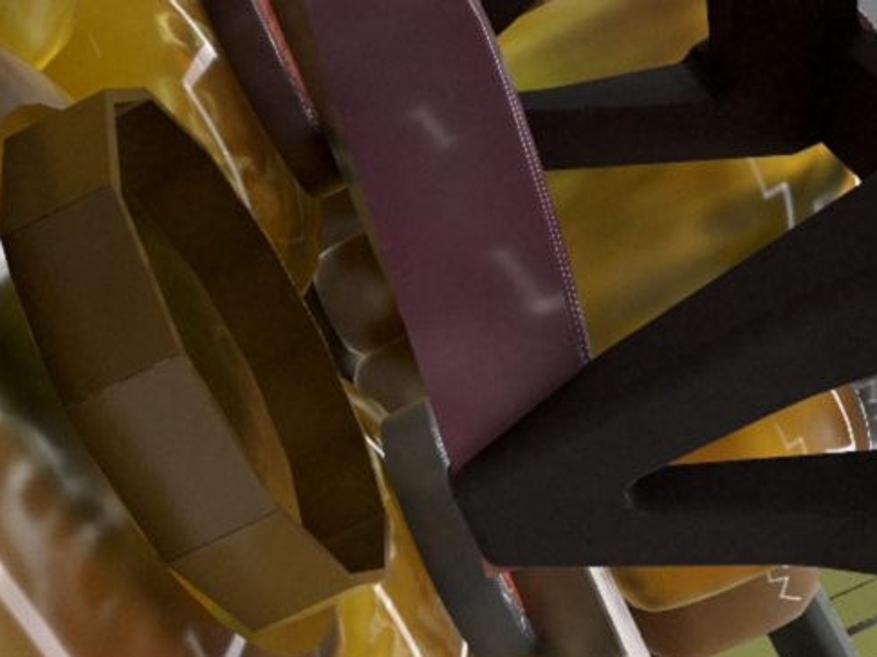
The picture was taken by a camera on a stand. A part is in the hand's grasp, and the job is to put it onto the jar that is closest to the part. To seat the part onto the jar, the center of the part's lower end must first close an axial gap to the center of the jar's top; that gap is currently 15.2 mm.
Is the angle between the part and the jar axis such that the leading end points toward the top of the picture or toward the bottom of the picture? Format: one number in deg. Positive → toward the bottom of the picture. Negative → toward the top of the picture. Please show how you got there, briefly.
Leading end at (396, 288)
10 mm back along its center line: (475, 264)
If it were straight, that would be at (471, 252)
The difference has a component of 12.4 px toward the bottom of the picture
At about 8.48 px/mm, that's 12.4 / 8.48 = 1.5 mm
Its rear end leans asin(1.5 / 10) = 9° that way, so its leading end points toward the top of the picture
=> -9

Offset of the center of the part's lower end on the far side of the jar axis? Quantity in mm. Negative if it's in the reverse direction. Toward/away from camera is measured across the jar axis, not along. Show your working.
Leading end at (396, 288), jar at (271, 339)
Gap along the axis ≈ 15.2 mm
Pushed straight on, it lands at (282, 343)
Its miss has a component of 8.3 px further from the camera
Scale that way ≈ 1.9 px/mm
Offset = 8.3 / 1.9 = 4.4 mm
=> 4.4

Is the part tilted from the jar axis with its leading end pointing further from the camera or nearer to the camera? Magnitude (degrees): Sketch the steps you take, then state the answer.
If it were straight, the part would be seen about 85° from end-on
It's seen about 90° from end-on
Its rear end leans 90 - 85 = 5° further from the camera, so its leading end points nearer to the camera
=> nearer, 5°
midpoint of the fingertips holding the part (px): (394, 287)
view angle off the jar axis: 77°
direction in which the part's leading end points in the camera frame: [-0.95, 0.30, -0.04]
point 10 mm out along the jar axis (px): (348, 302)
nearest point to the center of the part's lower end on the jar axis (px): (389, 283)
